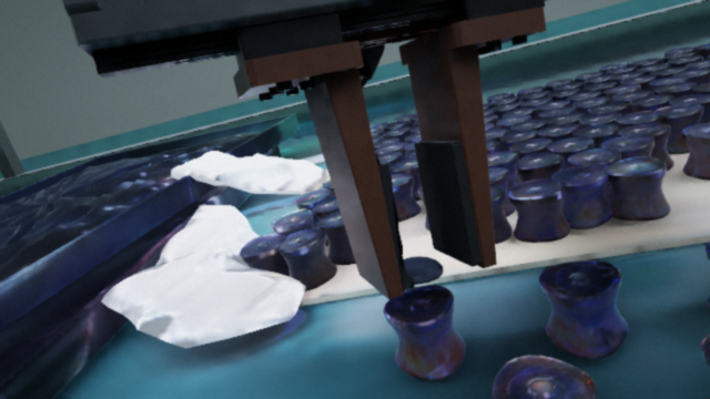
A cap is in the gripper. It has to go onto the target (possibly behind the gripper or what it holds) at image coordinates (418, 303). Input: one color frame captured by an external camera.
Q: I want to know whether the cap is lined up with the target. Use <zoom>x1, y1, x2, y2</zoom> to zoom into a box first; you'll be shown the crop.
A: <zoom>370, 230, 500, 360</zoom>
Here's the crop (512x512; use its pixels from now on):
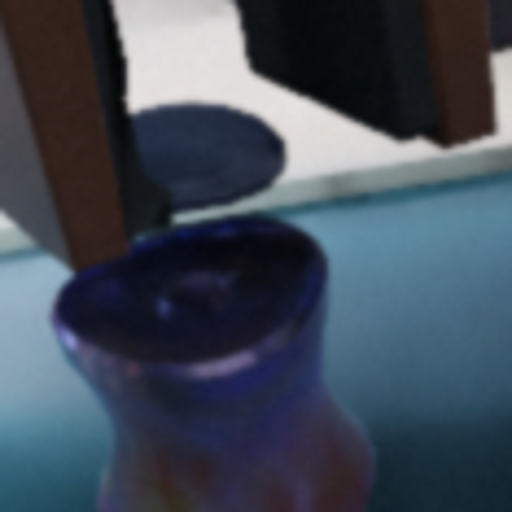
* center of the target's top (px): (189, 289)
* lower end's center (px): (167, 166)
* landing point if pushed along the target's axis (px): (193, 270)
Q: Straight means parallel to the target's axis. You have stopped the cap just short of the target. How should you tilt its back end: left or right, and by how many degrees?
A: Left, 5°
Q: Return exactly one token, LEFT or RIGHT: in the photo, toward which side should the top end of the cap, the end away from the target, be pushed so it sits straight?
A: LEFT
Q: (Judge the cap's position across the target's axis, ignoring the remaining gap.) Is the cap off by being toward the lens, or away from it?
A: Away from the lens, 2.7 mm.
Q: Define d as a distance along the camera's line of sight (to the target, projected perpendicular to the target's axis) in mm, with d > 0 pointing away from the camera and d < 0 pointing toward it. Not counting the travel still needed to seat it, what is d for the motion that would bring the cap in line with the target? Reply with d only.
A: -2.7
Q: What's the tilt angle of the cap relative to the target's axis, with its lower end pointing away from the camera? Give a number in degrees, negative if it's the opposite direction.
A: -4
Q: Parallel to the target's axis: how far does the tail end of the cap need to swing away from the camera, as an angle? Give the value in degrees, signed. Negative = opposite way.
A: -4
